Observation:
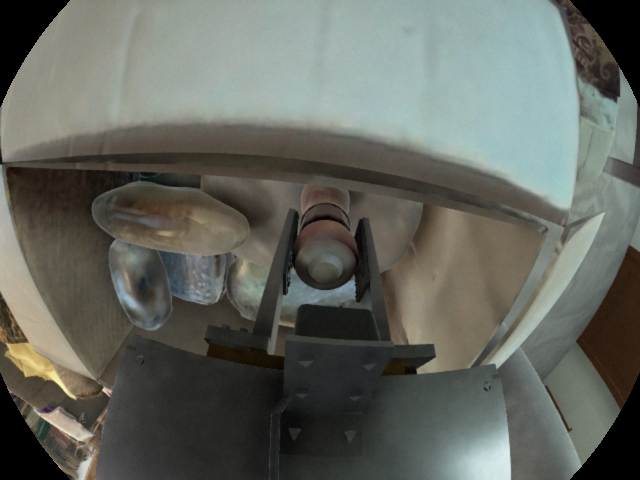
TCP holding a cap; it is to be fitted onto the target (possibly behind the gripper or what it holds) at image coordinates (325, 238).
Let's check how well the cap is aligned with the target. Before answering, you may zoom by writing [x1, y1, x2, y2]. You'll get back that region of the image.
[290, 180, 400, 290]
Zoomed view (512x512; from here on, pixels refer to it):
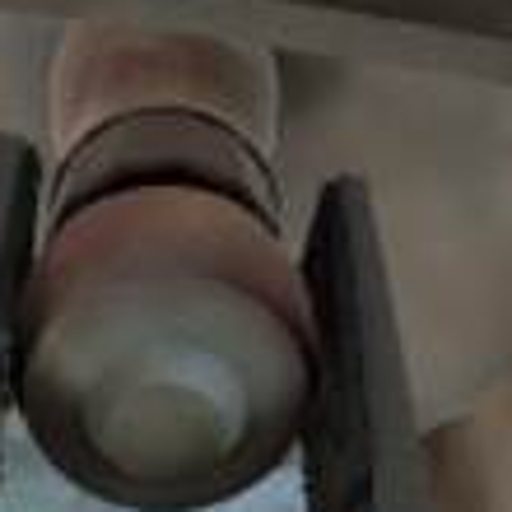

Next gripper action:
Shift the cap 5 mm towards the camera. Then push it straight on.

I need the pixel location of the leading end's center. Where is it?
(164, 311)

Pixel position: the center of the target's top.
(162, 271)

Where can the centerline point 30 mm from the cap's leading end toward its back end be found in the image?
(166, 433)

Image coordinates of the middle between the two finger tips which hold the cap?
(173, 217)

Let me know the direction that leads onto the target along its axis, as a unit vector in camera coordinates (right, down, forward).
[0.02, -0.44, 0.90]

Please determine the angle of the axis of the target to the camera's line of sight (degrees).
26°

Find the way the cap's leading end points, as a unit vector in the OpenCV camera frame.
[0.01, -0.46, 0.89]

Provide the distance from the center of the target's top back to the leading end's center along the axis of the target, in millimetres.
2 mm

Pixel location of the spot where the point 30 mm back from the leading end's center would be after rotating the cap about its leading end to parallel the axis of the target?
(163, 429)

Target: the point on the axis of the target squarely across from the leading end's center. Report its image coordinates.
(162, 278)

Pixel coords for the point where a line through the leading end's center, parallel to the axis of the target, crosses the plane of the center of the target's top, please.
(164, 304)
